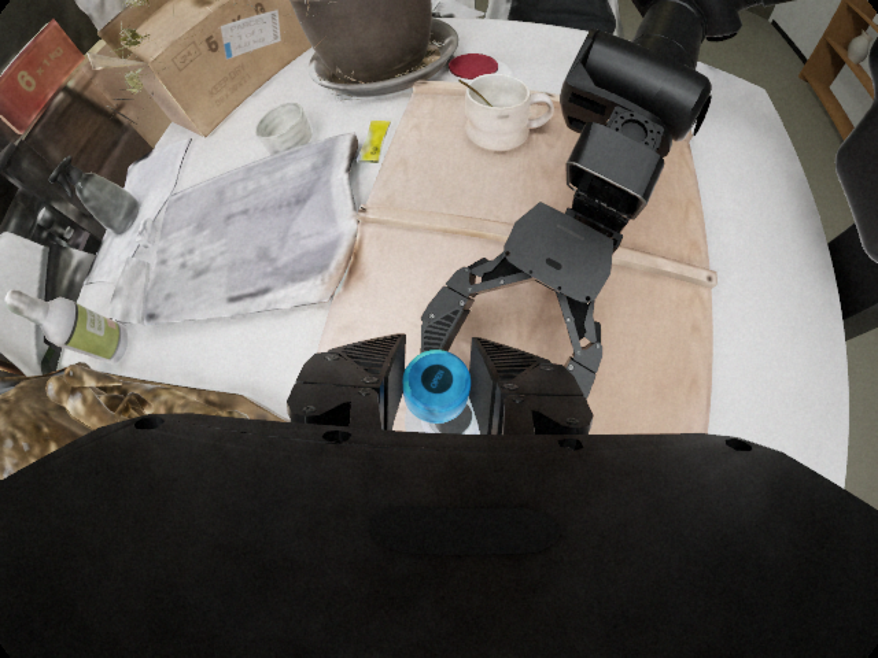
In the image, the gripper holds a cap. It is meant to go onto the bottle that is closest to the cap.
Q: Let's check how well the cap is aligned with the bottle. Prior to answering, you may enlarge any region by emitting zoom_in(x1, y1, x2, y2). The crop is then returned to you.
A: zoom_in(360, 300, 530, 470)
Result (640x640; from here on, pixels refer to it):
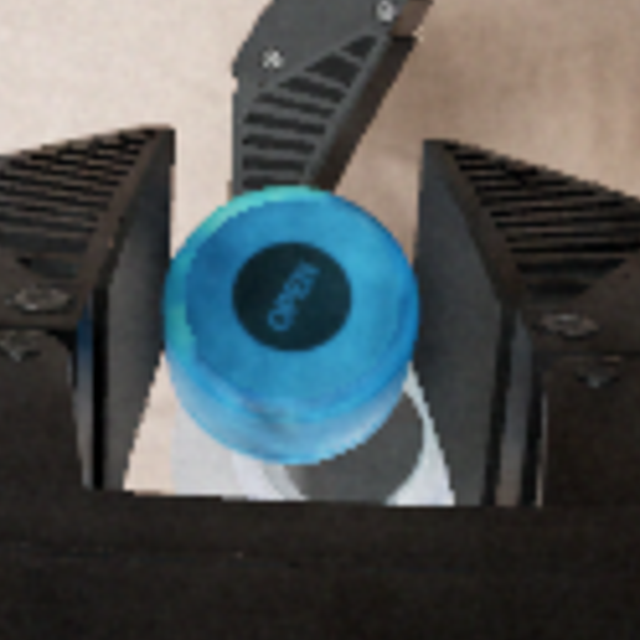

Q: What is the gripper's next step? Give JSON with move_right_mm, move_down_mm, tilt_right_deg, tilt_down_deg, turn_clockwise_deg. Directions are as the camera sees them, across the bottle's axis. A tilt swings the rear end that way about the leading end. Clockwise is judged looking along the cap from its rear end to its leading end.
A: {"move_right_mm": 6.4, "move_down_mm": 10.1, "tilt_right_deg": -8, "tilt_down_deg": 14, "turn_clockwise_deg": 0}
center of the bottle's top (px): (341, 431)
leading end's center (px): (287, 349)
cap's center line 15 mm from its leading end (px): (291, 303)
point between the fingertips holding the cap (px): (293, 240)
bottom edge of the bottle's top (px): (341, 527)
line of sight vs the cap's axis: 21°
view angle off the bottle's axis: 6°

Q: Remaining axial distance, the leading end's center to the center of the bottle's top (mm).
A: Can't tell exactly when looking along the axis: roughly 0 to 16 mm. A look from the side would settle it.
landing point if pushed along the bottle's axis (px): (292, 355)
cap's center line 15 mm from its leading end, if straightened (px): (273, 333)
